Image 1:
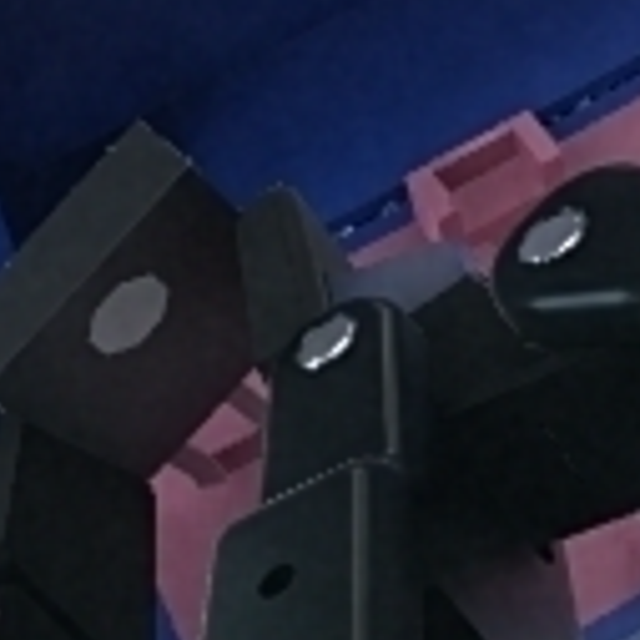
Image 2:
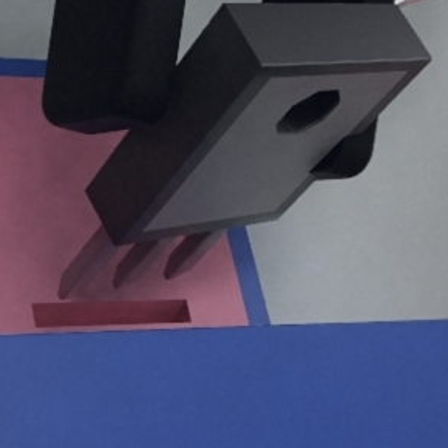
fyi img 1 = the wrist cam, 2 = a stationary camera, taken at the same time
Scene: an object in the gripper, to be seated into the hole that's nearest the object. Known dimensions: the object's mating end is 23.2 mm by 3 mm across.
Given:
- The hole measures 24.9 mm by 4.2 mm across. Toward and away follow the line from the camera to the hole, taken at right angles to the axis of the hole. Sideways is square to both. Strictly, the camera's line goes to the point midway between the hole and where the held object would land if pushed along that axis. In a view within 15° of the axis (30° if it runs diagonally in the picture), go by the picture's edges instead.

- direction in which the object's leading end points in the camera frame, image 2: [-0.48, 0.50, 0.72]
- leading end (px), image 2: [116, 286]
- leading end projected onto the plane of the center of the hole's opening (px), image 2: [106, 303]
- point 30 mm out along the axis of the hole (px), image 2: [178, 206]
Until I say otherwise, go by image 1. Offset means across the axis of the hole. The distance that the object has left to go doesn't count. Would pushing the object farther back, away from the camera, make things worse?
No
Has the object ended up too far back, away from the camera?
No
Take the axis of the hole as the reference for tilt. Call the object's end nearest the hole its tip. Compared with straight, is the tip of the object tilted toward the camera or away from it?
The tip is tilted 5° away from the camera.
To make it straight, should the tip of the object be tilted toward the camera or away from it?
The tip should be tilted 5° toward the camera.
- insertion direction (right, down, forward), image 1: [0.31, 0.63, 0.71]
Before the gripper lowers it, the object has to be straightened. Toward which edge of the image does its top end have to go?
Right
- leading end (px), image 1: [275, 423]
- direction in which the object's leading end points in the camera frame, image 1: [0.47, 0.47, 0.75]
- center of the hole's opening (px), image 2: [113, 313]
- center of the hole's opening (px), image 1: [274, 436]
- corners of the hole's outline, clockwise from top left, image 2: [31, 302], [186, 299], [192, 323], [35, 328]
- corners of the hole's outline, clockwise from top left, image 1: [184, 466], [351, 380], [364, 404], [195, 491]
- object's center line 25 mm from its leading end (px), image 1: [190, 357]
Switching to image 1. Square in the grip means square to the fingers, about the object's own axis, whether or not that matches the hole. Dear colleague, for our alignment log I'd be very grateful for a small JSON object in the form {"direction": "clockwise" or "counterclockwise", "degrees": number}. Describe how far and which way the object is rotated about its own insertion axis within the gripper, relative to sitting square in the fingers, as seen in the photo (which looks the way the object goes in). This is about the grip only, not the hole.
{"direction": "counterclockwise", "degrees": 18}
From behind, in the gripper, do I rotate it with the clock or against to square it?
with
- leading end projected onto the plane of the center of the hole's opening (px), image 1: [285, 442]
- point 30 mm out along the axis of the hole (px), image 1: [213, 315]
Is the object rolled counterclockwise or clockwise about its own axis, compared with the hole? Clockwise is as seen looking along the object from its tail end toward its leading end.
counterclockwise
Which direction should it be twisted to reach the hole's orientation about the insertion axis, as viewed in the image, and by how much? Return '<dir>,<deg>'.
clockwise,16
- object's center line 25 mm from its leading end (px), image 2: [203, 184]
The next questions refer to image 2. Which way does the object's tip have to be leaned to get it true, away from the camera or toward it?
Away
